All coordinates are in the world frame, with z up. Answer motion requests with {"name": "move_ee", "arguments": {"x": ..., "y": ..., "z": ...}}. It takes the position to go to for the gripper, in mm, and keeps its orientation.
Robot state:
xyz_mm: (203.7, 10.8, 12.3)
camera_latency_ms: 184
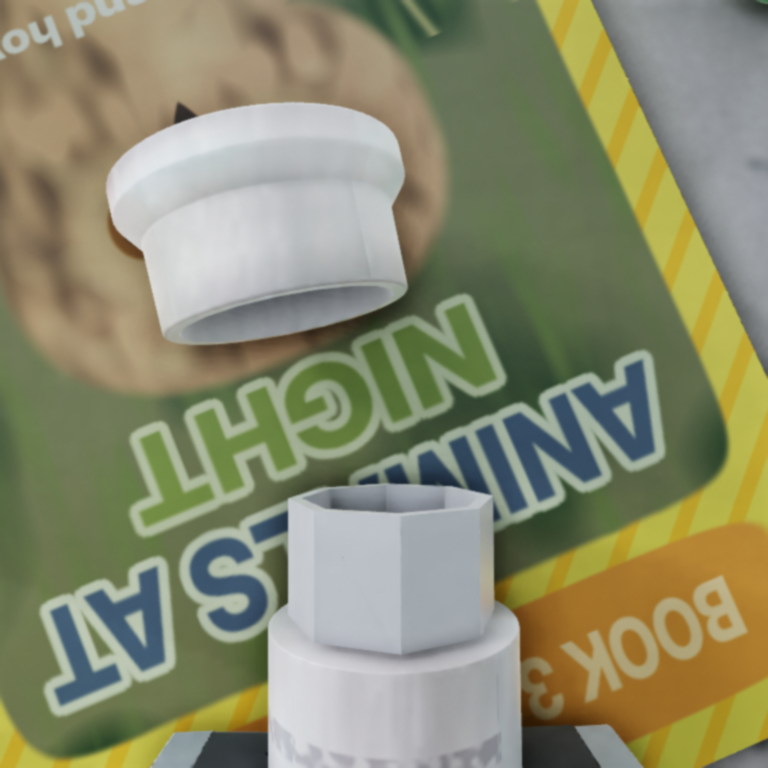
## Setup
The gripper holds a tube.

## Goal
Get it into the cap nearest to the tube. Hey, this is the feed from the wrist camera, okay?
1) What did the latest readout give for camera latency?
184 ms
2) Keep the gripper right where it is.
{"name": "move_ee", "arguments": {"x": 203.7, "y": 10.8, "z": 12.3}}
